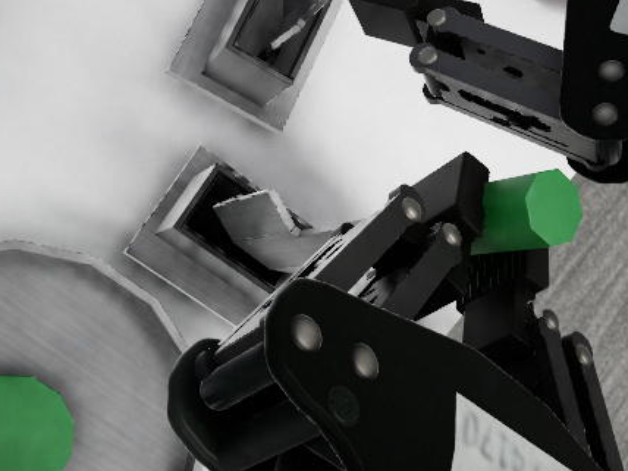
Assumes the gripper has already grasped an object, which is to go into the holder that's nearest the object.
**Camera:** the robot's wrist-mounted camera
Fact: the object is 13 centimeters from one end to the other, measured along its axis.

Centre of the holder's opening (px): [258, 239]
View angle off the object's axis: 26°
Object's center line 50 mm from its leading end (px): [344, 223]
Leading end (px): [261, 238]
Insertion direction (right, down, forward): [-0.38, 0.08, 0.92]
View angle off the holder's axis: 16°
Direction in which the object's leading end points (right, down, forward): [-0.53, 0.10, 0.84]
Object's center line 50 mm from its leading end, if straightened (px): [314, 227]
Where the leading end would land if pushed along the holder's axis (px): [259, 238]
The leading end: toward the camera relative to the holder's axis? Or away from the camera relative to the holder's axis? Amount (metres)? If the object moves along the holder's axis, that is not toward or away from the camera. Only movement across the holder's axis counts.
Away, 0.0003 m
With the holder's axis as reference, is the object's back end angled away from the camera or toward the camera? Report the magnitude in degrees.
Away, 10°
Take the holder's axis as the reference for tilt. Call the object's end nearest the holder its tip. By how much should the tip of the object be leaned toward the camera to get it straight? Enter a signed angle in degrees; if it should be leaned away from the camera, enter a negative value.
-10°
